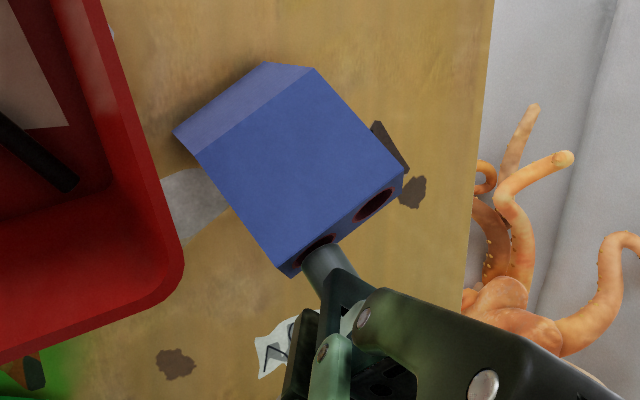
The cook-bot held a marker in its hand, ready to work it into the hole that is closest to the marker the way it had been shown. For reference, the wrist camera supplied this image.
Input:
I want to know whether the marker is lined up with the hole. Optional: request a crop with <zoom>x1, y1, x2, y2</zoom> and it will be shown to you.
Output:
<zoom>260, 180, 360, 280</zoom>
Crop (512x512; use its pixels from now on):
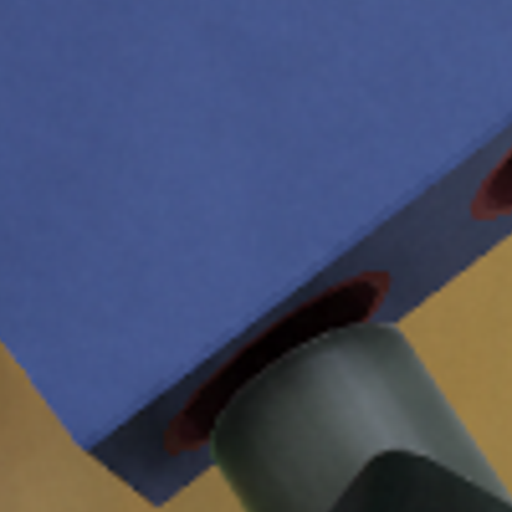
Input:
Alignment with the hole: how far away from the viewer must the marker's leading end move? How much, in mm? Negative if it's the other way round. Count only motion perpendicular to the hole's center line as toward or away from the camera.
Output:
0.0
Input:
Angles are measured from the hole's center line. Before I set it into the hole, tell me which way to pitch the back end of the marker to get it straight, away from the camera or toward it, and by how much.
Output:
Away from the camera by 5°
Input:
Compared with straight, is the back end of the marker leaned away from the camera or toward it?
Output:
Toward the camera
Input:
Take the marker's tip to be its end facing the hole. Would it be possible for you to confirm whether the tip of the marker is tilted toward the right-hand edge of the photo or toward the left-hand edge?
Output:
It is tilted toward the right-hand edge.
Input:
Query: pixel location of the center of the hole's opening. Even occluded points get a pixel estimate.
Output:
(278, 363)
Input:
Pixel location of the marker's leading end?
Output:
(298, 379)
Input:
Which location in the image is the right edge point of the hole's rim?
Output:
(378, 285)
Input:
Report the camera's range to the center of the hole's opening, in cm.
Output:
18.2 cm
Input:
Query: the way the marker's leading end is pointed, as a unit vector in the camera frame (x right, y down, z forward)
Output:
[-0.52, -0.76, 0.39]
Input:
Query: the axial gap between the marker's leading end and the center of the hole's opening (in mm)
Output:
1.8 mm
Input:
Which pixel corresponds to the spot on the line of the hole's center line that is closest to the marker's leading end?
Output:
(293, 383)
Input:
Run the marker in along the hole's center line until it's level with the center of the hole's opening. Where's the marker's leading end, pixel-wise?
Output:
(282, 359)
